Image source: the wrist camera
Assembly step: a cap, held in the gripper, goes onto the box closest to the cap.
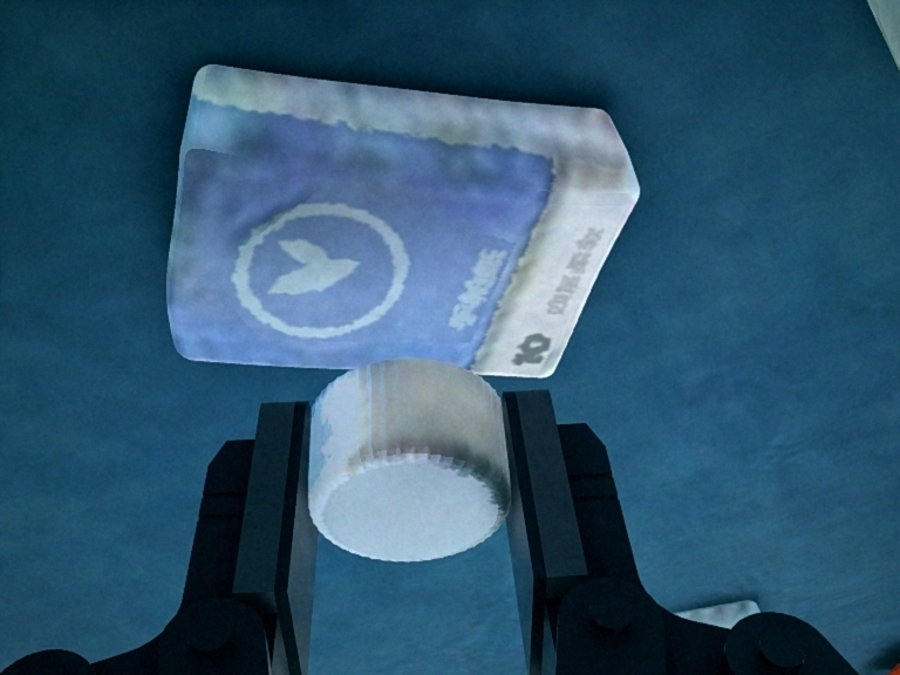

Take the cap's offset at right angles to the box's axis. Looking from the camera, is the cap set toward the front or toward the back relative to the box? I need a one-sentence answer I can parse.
It is set toward the front.
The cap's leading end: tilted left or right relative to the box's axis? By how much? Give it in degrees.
Right, 3°
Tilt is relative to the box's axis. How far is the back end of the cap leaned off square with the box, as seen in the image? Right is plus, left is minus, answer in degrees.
-3°
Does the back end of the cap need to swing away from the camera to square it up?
Yes
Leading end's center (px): (407, 419)
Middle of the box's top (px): (391, 285)
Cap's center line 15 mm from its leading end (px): (410, 502)
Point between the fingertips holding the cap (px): (409, 469)
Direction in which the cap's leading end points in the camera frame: [-0.05, -0.74, 0.67]
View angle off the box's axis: 49°
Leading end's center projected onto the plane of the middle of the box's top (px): (390, 266)
